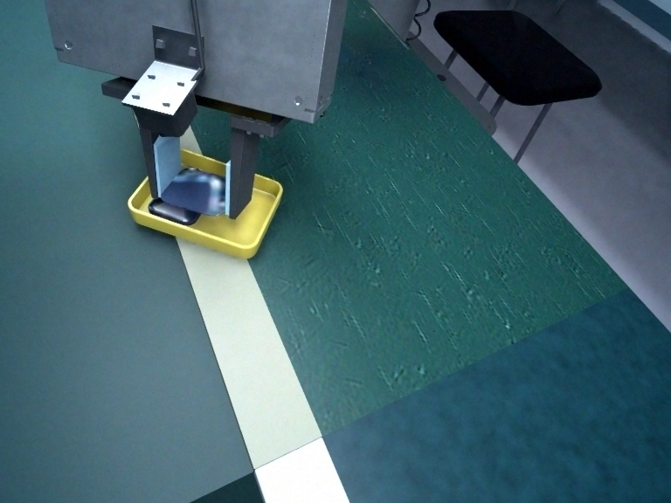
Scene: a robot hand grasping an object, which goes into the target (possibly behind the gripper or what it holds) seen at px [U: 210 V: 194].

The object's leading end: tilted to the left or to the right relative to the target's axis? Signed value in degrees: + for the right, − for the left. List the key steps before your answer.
Leading end at (202, 192)
10 mm back along its center line: (199, 181)
If it were straight, that would be at (201, 182)
The difference has a component of 1.8 px to the left
At about 1.55 px/mm, that's 1.8 / 1.55 = 1.2 mm
Its back end leans asin(1.2 / 10) = 7° that way, so its leading end points to the right
Answer: +7

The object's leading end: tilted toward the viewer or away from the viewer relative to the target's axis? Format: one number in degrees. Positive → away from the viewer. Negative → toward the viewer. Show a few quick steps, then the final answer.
Leading end at (202, 192)
10 mm back along its center line: (199, 181)
If it were straight, that would be at (201, 182)
The difference has a component of 0.7 px away from the viewer
At about 1.08 px/mm, that's 0.7 / 1.08 = 0.6 mm
Its back end leans asin(0.6 / 10) = 3° that way, so its leading end points toward the viewer
Answer: -3

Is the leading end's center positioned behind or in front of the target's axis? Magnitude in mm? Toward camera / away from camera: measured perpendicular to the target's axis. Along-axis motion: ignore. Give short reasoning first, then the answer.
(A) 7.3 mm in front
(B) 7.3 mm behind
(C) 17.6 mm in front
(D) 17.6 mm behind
Leading end at (202, 192), target at (210, 194)
Gap along the axis ≈ 10.5 mm
Pushed straight in, it lands at (202, 202)
Its miss has a component of 7.6 px toward the viewer
Scale that way ≈ 1.04 px/mm
Offset = 7.6 / 1.04 = 7.3 mm
Answer: A

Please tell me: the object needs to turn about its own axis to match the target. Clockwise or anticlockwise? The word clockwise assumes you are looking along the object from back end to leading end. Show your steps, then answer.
Across its leading end, its midline runs from (172, 184) to (232, 201)
Matched to the target, that would run from (171, 185) to (233, 200)
So it's rolled about 2° clockwise
Answer: anticlockwise
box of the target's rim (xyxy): [126, 147, 282, 248]
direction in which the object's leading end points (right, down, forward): [-0.09, 0.62, 0.78]
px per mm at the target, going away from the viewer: 1.0
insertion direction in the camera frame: [-0.22, 0.57, 0.79]
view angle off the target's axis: 42 degrees
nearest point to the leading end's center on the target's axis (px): (209, 184)
